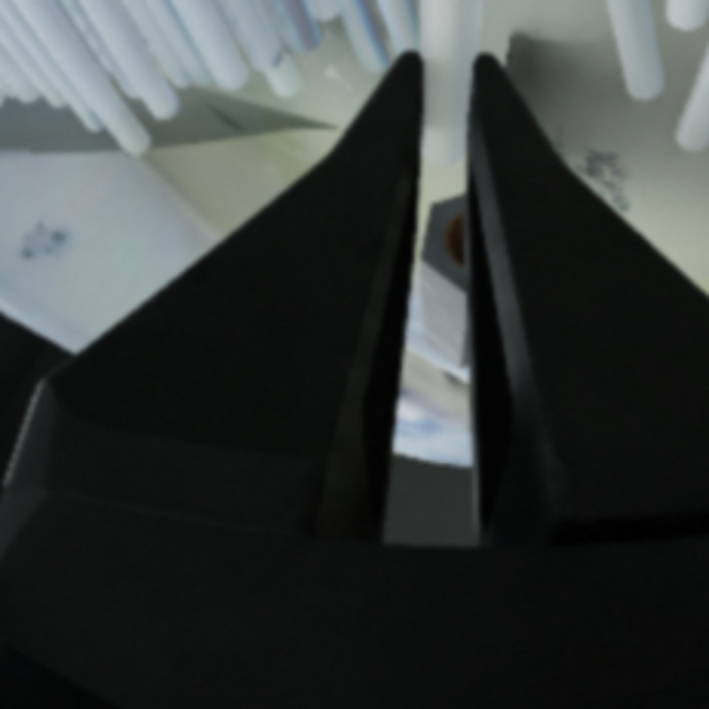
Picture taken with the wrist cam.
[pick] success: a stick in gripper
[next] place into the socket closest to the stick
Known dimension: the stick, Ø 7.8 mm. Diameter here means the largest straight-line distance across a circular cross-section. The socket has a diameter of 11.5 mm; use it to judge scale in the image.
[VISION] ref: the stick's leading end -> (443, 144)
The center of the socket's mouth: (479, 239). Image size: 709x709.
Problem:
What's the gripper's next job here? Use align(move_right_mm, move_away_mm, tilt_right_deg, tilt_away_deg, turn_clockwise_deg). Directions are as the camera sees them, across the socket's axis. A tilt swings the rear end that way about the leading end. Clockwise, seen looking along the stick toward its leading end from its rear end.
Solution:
align(7.1, -5.5, -1, 0, 0)
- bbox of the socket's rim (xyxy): [447, 211, 510, 268]
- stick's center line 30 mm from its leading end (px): (449, 37)
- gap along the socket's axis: 26.2 mm
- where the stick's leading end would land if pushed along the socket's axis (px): (442, 209)
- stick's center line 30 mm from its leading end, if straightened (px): (445, 36)
